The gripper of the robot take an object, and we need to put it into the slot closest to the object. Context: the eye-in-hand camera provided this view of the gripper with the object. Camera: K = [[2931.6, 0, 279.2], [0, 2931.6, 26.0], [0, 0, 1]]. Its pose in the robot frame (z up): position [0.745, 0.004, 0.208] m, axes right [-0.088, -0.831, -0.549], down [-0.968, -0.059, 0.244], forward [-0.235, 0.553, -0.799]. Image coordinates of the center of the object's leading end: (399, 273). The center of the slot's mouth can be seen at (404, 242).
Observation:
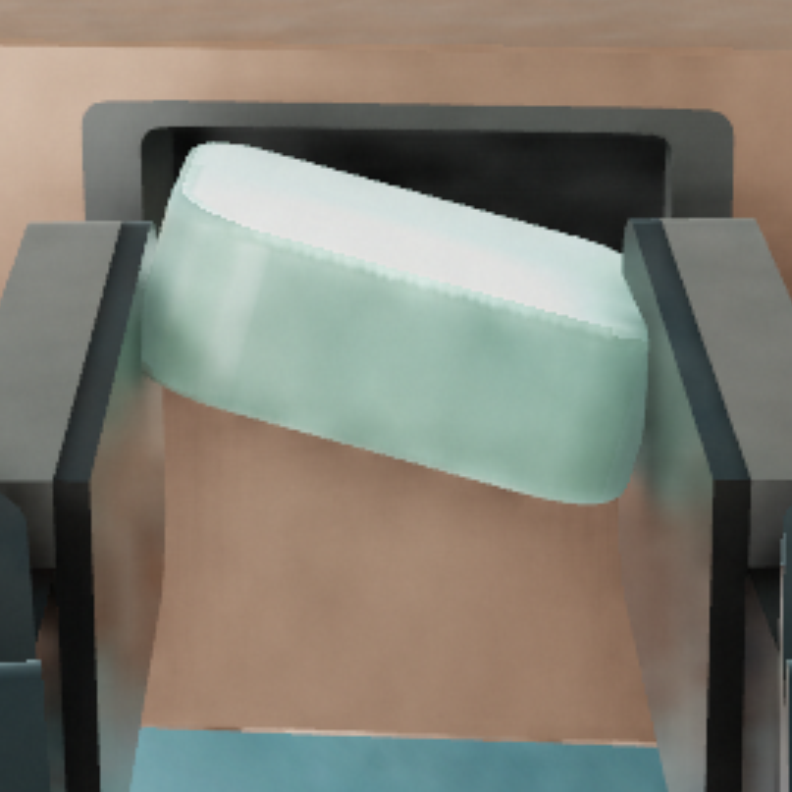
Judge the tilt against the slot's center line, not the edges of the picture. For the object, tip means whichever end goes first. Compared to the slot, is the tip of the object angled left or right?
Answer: Left.
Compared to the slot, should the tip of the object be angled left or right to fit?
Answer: Right.
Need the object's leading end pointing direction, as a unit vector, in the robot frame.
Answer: [-0.13, 0.53, -0.84]
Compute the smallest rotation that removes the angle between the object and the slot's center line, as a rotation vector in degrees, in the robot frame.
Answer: [-4, -8, -4]
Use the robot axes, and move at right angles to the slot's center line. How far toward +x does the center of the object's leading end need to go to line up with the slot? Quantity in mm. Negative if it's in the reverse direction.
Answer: +0.5
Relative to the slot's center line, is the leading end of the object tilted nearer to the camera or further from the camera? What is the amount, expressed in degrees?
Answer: Further, 10 deg
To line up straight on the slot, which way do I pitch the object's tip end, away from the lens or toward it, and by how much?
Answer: Toward the lens, 10°
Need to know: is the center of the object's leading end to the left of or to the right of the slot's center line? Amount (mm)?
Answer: 0.0 mm
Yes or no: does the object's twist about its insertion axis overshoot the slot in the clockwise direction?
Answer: Yes
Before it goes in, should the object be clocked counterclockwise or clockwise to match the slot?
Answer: counterclockwise
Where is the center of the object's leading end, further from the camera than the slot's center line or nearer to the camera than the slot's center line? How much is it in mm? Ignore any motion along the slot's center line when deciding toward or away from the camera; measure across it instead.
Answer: Further, 0.6 mm
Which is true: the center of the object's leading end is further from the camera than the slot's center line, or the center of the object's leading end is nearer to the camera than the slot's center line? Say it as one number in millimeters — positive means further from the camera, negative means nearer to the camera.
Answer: +0.6
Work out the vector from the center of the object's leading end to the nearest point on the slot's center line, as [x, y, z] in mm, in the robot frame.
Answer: [0.5, -0.1, 0.0]
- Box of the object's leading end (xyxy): [161, 133, 639, 412]
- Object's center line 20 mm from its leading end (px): (401, 350)
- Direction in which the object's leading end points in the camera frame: [0.03, -0.11, 0.99]
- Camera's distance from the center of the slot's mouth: 17.3 cm
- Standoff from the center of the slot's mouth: 3.8 mm
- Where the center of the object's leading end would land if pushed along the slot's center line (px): (403, 250)
